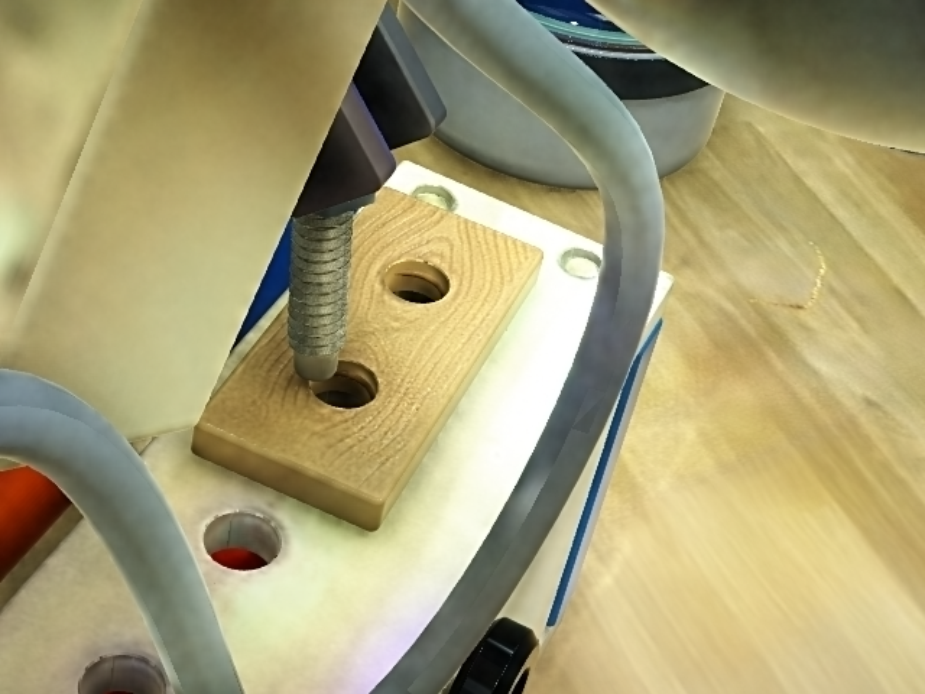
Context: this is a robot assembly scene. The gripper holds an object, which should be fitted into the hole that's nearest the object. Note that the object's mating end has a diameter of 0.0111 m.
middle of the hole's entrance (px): [343, 383]
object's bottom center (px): [315, 369]
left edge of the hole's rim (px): [309, 376]
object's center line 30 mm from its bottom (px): [321, 242]
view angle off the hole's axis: 47°
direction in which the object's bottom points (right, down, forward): [-0.08, 0.79, 0.60]
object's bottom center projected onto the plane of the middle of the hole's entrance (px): [313, 380]
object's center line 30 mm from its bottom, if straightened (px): [335, 252]
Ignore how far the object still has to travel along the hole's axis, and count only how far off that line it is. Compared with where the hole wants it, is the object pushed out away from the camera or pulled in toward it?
Pulled in
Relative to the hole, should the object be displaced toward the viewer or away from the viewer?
Away from the viewer
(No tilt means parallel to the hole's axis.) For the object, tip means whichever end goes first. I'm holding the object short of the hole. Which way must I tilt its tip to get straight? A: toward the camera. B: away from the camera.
B
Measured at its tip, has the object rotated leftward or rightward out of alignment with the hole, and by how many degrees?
Rightward, 6°
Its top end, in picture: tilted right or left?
left
